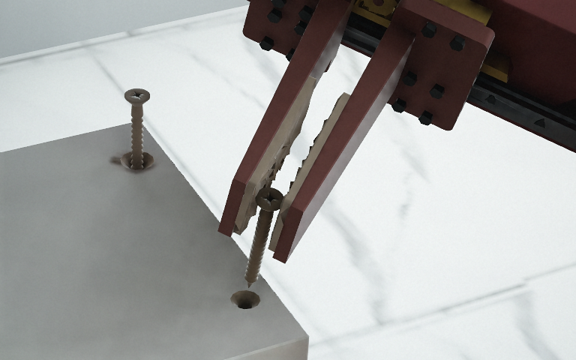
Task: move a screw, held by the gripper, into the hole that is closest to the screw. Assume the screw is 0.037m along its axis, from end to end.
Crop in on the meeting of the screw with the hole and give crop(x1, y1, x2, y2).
crop(170, 160, 330, 320)
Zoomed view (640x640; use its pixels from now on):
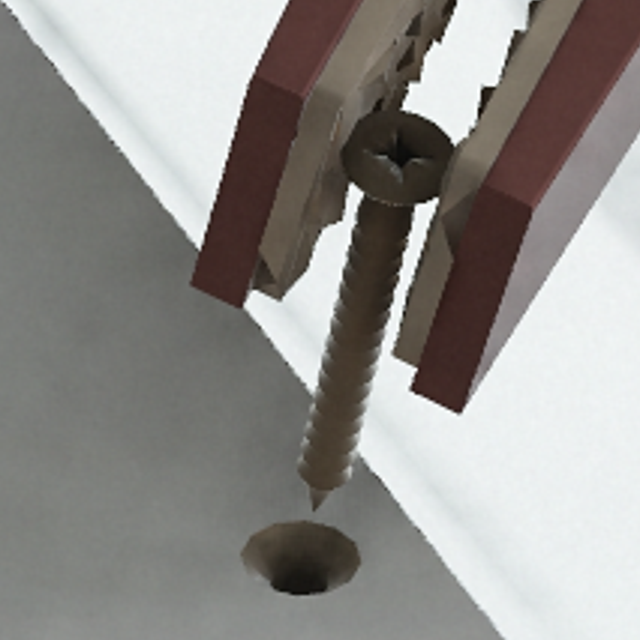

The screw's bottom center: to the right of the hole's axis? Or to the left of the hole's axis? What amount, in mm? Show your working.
Bottom at (313, 512), hole at (300, 558)
Gap along the axis ≈ 2.0 mm
Pushed straight in, it lands at (312, 536)
Its miss has a component of 10.5 px right
Scale that way ≈ 15.52 px/mm
Offset = 10.5 / 15.52 = 0.7 mm
So: 0.7 mm right

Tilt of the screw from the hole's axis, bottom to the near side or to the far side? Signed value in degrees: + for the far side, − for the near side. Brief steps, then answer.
Bottom at (313, 512)
30 mm back along its center line: (383, 221)
If it were straight, that would be at (331, 134)
The difference has a component of 69.7 px to the near side
At about 9.43 px/mm, that's 69.7 / 9.43 = 7.4 mm
Its top leans asin(7.4 / 30) = 14° that way, so its bottom points to the far side
So: 14

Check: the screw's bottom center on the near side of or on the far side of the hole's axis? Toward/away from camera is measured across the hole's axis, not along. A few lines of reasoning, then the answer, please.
Bottom at (313, 512), hole at (300, 558)
Gap along the axis ≈ 2.0 mm
Pushed straight in, it lands at (312, 536)
Its miss has a component of 21.9 px to the far side
Scale that way ≈ 9.68 px/mm
Offset = 21.9 / 9.68 = 2.3 mm
So: Far side

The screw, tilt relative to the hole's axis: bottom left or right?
Left

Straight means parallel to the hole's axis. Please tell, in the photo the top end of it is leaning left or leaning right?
right

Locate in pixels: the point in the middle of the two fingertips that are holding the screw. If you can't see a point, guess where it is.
(364, 238)

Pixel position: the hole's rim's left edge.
(249, 555)

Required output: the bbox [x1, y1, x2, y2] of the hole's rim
[250, 526, 351, 589]

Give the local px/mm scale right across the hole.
15.6

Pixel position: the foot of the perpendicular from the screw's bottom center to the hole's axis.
(302, 533)

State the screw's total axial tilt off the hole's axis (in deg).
16
